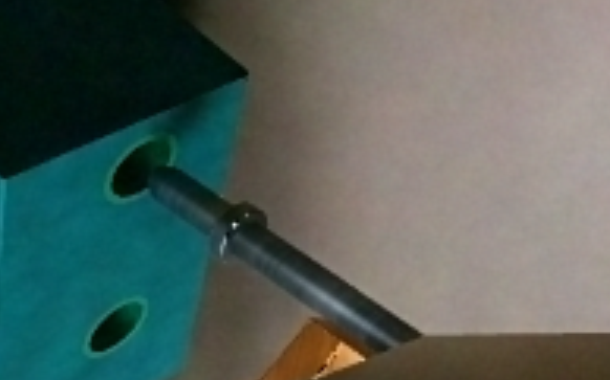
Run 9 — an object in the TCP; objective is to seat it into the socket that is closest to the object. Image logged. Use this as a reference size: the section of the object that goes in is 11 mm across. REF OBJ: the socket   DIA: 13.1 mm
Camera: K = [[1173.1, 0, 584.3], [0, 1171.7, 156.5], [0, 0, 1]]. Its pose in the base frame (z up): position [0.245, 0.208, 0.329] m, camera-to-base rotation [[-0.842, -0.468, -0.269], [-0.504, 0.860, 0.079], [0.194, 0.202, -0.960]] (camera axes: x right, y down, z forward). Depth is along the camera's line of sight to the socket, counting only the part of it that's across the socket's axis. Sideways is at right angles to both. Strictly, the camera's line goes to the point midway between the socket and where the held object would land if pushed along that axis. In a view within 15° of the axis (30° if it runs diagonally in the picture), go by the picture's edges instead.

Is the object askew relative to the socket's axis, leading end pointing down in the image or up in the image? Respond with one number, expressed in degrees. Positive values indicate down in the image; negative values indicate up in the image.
6

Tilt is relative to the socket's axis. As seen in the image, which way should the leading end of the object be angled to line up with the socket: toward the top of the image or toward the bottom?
top

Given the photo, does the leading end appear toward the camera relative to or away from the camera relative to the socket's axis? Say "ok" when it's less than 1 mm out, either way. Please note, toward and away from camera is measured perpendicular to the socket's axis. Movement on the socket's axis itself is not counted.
toward

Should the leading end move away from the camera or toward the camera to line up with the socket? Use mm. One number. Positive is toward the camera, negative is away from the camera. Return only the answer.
-3.6

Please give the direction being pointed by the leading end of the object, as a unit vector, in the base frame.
[0.82, 0.03, -0.57]

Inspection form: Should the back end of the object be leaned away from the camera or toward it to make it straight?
The back end should be leaned 6° away from the camera.

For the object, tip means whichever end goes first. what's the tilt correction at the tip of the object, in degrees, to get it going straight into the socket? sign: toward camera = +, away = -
+6°

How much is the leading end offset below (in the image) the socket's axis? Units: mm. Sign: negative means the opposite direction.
-0.6

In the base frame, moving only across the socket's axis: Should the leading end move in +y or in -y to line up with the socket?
+y

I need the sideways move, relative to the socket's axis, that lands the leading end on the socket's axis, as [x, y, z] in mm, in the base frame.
[-1.5, 1.8, -2.8]

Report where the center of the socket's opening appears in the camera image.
(141, 168)

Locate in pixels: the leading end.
(157, 177)

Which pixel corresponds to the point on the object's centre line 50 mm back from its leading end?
(367, 322)

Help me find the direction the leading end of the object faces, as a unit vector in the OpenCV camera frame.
[-0.82, -0.48, 0.33]

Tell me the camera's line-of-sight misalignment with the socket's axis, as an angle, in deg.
60 degrees

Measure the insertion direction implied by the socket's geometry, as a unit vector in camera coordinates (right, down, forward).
[-0.76, -0.59, 0.26]

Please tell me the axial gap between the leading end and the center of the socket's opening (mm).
5.6 mm

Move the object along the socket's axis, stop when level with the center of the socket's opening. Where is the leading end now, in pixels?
(136, 159)

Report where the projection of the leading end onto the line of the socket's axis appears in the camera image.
(162, 186)

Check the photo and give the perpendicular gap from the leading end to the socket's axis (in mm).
3.7 mm
